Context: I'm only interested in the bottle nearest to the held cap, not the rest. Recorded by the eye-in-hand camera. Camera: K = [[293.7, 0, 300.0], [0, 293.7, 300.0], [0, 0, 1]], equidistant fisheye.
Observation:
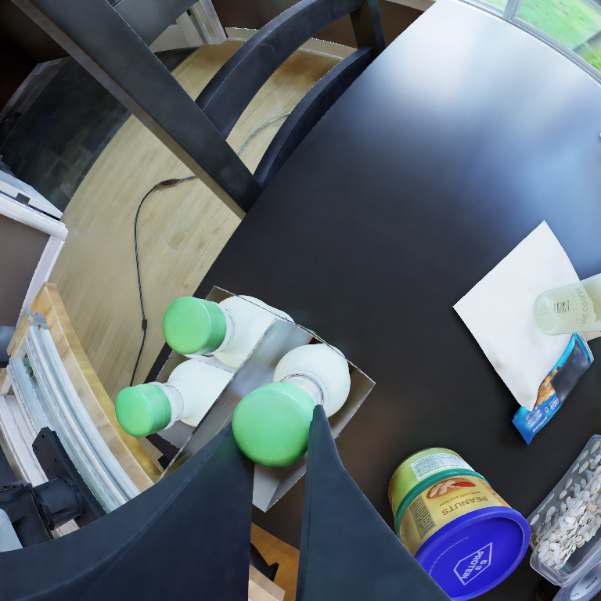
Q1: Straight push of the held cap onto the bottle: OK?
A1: Yes. It's lined up and straight, so push it straight on.
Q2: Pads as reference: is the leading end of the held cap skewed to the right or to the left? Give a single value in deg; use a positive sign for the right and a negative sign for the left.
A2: 0
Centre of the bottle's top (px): (291, 406)
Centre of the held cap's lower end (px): (281, 417)
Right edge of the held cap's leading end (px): (318, 419)
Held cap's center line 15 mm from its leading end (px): (271, 428)
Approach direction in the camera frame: [0.15, 0.14, 0.98]
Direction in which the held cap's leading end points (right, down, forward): [0.13, 0.17, 0.98]
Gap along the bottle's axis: 14 mm
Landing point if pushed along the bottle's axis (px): (288, 409)
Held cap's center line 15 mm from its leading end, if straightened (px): (271, 430)
